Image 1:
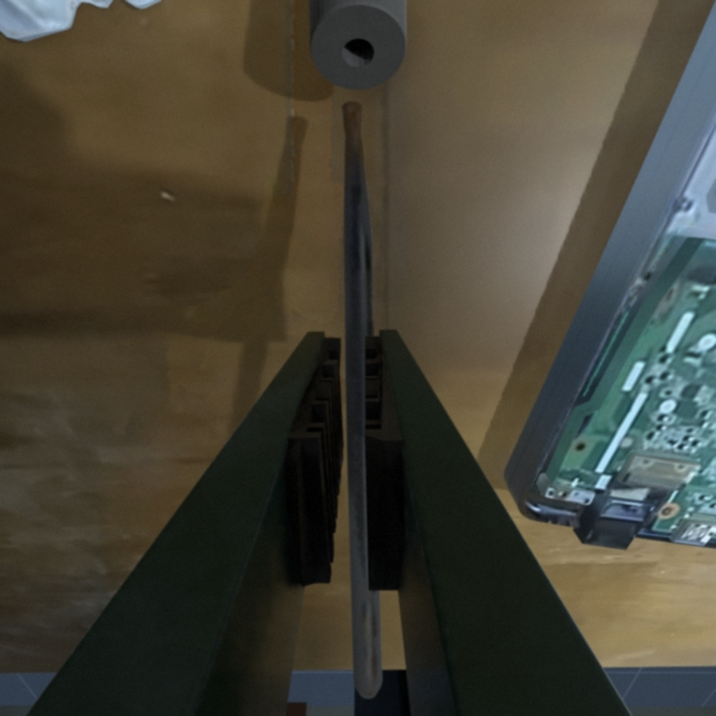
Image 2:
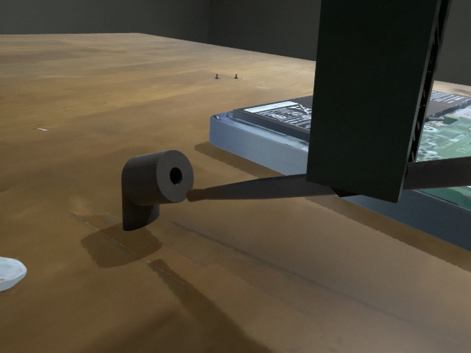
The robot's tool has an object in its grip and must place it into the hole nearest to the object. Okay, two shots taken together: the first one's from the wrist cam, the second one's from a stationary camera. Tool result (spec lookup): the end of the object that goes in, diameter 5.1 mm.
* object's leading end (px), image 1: (351, 109)
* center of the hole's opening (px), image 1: (358, 53)
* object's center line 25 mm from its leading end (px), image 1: (354, 213)
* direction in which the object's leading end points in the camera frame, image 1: [-0.03, -1.00, -0.02]
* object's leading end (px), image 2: (190, 195)
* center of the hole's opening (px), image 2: (176, 176)
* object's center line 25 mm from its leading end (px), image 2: (245, 190)
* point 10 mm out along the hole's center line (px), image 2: (195, 173)
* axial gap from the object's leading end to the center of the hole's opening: 6.4 mm
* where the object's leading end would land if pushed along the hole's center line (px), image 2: (178, 196)
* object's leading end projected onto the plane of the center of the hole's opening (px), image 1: (351, 82)

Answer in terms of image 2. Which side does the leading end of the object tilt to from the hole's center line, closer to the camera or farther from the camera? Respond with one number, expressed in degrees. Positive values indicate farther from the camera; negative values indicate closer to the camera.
-1

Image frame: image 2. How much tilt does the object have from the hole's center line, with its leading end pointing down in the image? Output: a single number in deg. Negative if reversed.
0

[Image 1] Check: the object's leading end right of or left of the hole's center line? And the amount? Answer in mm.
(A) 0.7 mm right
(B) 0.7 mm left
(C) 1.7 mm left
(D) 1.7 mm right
C

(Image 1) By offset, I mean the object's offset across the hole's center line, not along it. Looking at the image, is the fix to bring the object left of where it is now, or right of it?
The fix is to bring it right.
